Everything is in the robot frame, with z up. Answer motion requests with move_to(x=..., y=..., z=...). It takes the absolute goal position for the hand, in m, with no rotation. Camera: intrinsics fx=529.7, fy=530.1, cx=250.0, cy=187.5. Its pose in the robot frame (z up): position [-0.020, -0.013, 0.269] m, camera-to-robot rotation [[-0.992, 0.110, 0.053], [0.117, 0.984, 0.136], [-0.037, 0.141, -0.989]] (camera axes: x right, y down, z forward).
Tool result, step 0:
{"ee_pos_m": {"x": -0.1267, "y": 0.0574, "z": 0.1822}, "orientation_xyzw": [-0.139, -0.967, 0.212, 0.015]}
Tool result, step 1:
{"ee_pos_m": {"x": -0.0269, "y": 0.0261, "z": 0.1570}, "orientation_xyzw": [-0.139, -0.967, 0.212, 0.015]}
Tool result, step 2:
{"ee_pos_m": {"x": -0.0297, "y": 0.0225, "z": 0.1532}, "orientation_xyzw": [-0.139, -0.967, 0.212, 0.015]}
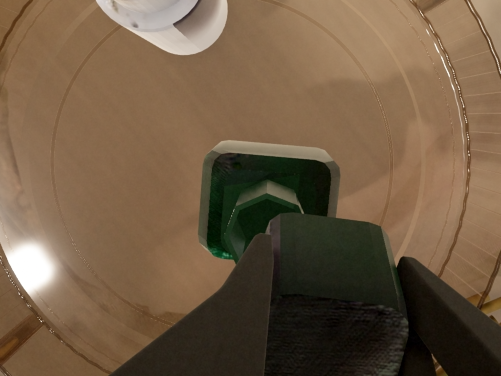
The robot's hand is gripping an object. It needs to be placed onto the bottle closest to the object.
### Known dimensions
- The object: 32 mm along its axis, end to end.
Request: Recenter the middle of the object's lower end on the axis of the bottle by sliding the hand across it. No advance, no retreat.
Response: move_to(x=-0.0168, y=0.0157, z=0.1532)
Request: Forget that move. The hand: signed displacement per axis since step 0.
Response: {"x": 0.0970, "y": -0.0349, "z": -0.0290}
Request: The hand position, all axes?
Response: {"x": -0.0297, "y": 0.0225, "z": 0.1532}
